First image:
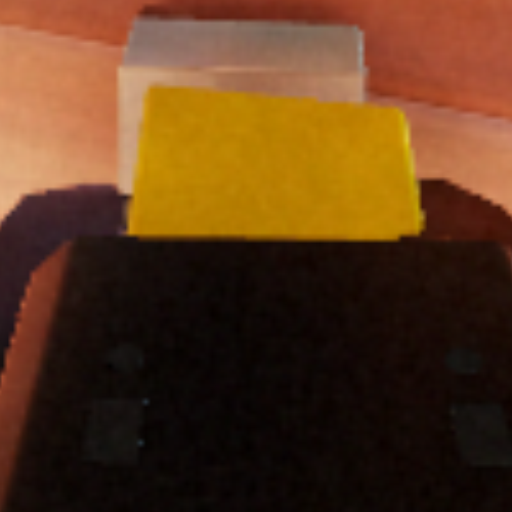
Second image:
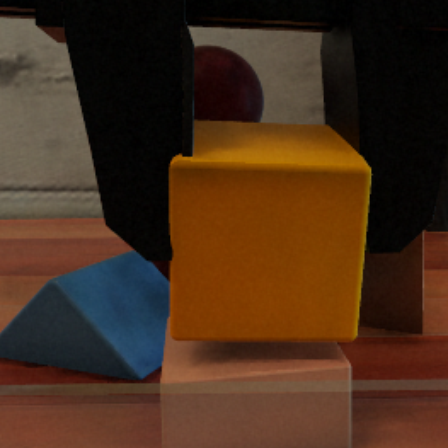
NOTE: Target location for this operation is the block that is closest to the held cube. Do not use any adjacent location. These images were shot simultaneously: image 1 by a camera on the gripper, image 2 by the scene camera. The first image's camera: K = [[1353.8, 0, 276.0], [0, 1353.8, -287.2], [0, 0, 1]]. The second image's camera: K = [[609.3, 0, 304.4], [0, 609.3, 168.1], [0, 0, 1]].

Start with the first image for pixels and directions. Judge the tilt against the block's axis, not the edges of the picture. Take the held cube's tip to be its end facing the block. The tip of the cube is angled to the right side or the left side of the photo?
It is angled to the left side.

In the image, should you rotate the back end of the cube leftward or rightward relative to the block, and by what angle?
Leftward, 2°

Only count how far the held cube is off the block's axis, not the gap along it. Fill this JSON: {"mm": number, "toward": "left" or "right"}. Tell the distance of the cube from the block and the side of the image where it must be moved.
{"mm": 2.5, "toward": "left"}

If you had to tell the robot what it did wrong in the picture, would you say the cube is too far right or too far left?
I'd say it's too far right.

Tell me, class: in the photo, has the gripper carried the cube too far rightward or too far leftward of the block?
It has carried it too far rightward.

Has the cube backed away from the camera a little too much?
No

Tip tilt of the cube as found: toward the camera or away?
As found, the tip is tilted 11° toward the camera.

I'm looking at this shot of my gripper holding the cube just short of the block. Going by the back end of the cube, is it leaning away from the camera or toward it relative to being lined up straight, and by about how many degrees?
Away from the camera, 11°

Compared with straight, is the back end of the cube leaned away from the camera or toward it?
Away from the camera

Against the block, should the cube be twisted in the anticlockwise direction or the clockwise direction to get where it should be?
anticlockwise

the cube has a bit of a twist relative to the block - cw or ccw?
cw

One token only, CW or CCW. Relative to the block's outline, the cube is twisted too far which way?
CW
